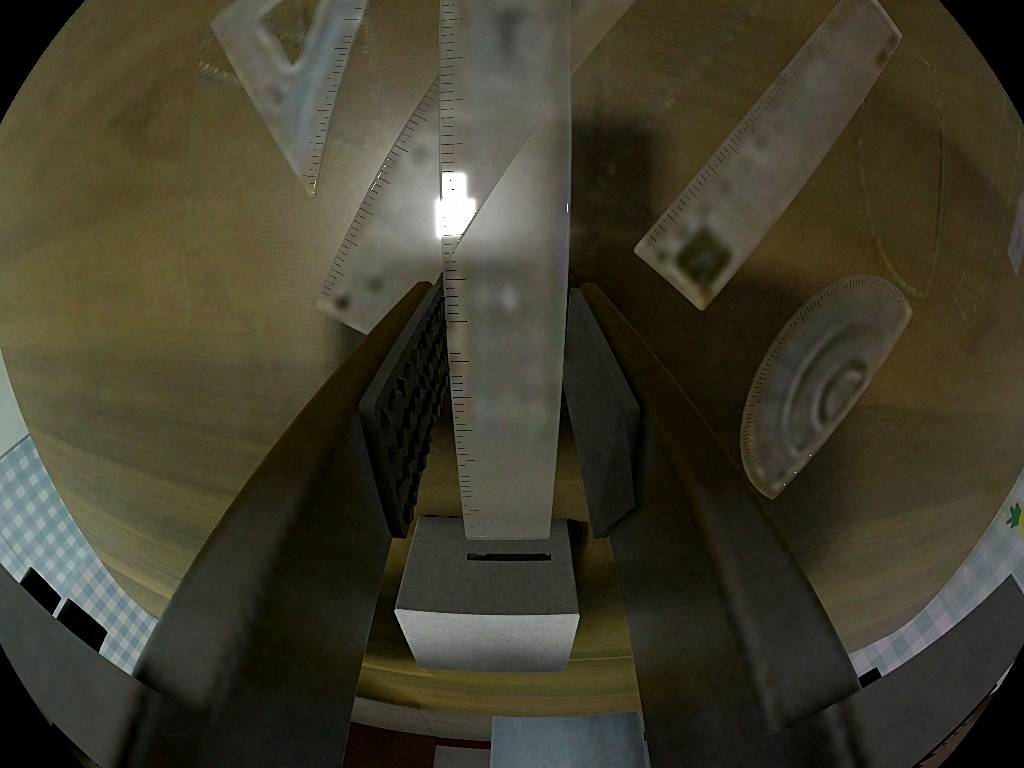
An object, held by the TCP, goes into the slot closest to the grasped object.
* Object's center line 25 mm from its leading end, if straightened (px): x=506, y=483
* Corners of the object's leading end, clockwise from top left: x=467, y=536, x=546, y=537, x=547, y=541, x=467, y=540
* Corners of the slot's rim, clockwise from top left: x=467, y=553, x=550, y=553, x=551, y=560, x=466, y=560
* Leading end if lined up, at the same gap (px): x=508, y=539
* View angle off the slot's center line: 39.4°
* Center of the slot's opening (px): x=509, y=557
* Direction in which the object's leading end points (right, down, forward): [0.00, 0.89, 0.46]

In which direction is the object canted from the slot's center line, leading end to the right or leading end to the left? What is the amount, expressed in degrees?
0.2° left

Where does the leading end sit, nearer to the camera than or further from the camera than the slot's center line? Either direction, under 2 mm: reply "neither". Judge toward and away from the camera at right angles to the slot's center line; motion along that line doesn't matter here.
neither

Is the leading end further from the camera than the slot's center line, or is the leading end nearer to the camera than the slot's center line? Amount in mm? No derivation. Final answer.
0.2 mm nearer
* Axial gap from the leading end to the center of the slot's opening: 9.8 mm

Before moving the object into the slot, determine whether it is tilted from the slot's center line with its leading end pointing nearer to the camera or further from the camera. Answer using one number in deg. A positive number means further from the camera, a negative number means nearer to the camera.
1.9

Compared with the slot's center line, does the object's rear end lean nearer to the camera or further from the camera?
Nearer
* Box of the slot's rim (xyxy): [466, 553, 551, 560]
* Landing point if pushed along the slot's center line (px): x=507, y=557
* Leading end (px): x=507, y=539
